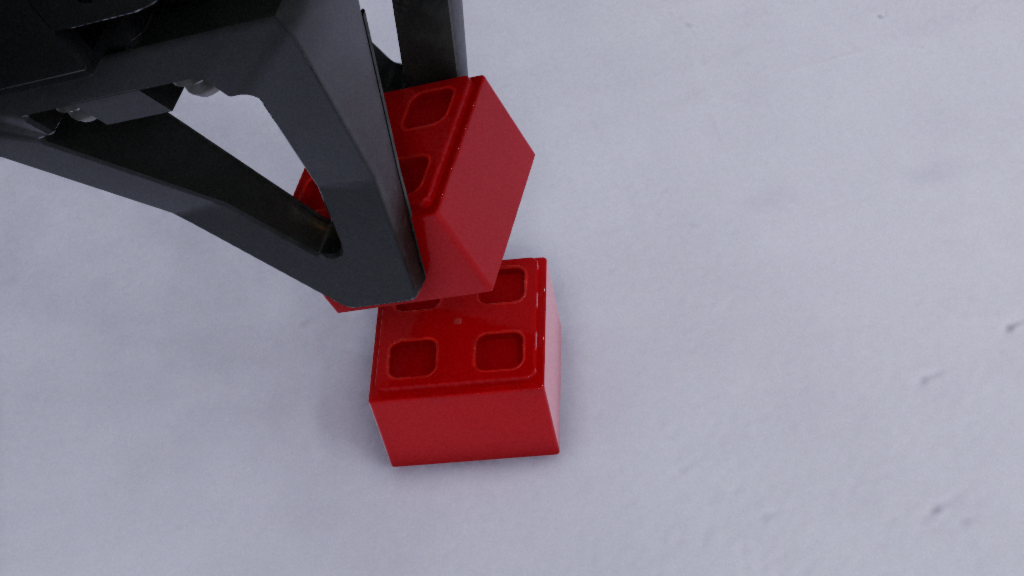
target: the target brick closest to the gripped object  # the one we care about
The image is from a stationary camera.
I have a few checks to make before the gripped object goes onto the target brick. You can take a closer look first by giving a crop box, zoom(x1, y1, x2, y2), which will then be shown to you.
zoom(220, 50, 610, 440)
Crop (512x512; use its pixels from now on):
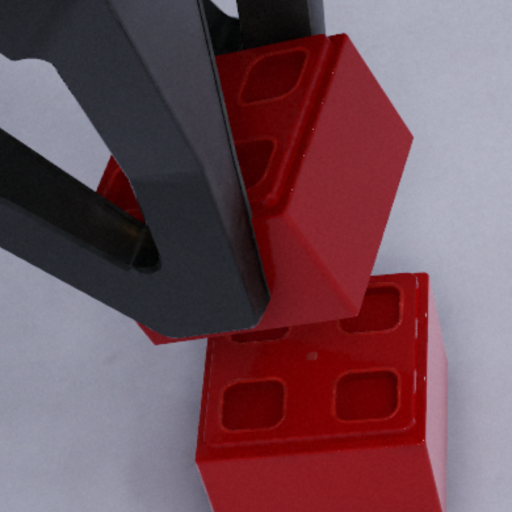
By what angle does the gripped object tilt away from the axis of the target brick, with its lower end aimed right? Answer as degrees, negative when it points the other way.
16
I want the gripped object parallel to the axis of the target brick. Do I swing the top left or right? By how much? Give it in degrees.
Right, 16°
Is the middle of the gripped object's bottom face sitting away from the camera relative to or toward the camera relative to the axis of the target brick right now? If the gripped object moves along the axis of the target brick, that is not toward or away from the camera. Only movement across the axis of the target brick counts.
Away
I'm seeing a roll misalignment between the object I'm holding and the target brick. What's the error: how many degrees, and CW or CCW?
13° CW
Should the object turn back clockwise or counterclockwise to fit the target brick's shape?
counterclockwise
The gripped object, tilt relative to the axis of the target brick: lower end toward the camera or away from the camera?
Toward
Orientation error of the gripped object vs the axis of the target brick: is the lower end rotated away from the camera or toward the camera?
Toward
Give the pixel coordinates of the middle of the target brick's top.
(311, 355)
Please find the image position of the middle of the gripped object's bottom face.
(284, 240)
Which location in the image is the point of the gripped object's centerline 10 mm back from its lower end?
(247, 188)
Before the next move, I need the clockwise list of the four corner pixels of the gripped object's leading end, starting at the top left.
(218, 171), (415, 134), (358, 317), (152, 346)
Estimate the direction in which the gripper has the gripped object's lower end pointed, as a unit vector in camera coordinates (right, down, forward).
[0.45, 0.63, 0.63]
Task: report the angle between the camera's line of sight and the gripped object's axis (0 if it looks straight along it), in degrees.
54°
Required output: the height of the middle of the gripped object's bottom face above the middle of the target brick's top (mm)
20.7 mm
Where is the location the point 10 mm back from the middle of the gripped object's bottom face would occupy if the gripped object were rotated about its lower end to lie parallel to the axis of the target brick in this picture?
(269, 185)
